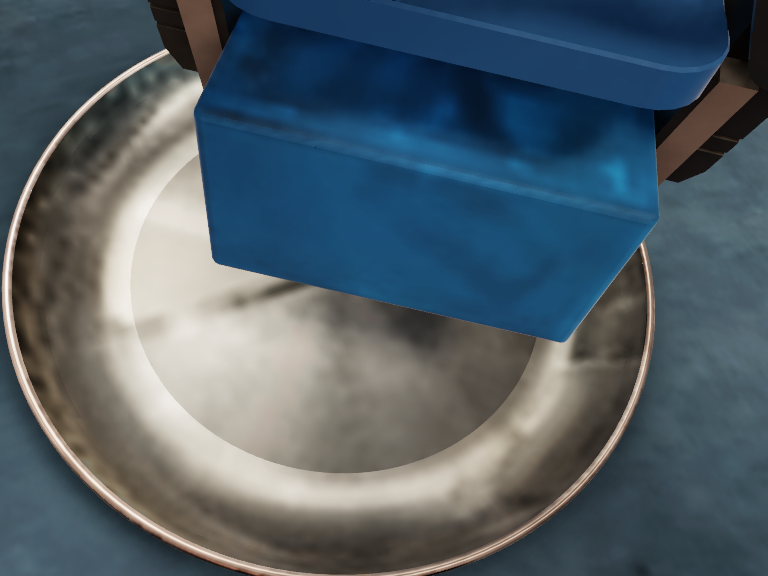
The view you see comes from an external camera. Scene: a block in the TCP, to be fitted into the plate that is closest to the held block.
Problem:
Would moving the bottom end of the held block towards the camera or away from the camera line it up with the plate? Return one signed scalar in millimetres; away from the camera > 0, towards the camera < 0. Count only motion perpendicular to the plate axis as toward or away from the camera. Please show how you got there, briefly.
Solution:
Leading end at x=417, y=173, plate at x=347, y=239
Gap along the axis ≈ 18.8 mm
Pushed straight in, it lands at x=402, y=226
Its miss has a component of 24.6 px away from the camera
Scale that way ≈ 3.85 px/mm
Offset = 24.6 / 3.85 = 6.4 mm
=> -6.4

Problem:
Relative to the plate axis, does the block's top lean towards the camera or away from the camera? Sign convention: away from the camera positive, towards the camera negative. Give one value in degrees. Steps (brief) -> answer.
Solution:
Leading end at x=417, y=173
30 mm back along its center line: x=450, y=47
If it were straight, that would be at x=449, y=57
The difference has a component of 10.3 px away from the camera
At about 4.43 px/mm, that's 10.3 / 4.43 = 2.3 mm
Its top leans asin(2.3 / 30) = 4° that way, so its leading end points towards the camera
=> 4

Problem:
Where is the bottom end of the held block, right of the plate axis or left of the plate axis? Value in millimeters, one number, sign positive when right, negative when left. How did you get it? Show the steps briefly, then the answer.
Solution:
Leading end at x=417, y=173, plate at x=347, y=239
Gap along the axis ≈ 18.8 mm
Pushed straight in, it lands at x=402, y=226
Its miss has a component of 51.0 px right
Scale that way ≈ 4.6 px/mm
Offset = 51.0 / 4.6 = 11.1 mm
=> 11.1
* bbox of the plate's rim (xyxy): [11, 20, 646, 570]
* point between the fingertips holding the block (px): x=434, y=105
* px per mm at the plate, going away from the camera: 3.9
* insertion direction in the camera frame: [-0.13, 0.47, 0.87]
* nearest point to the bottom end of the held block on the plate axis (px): x=355, y=187
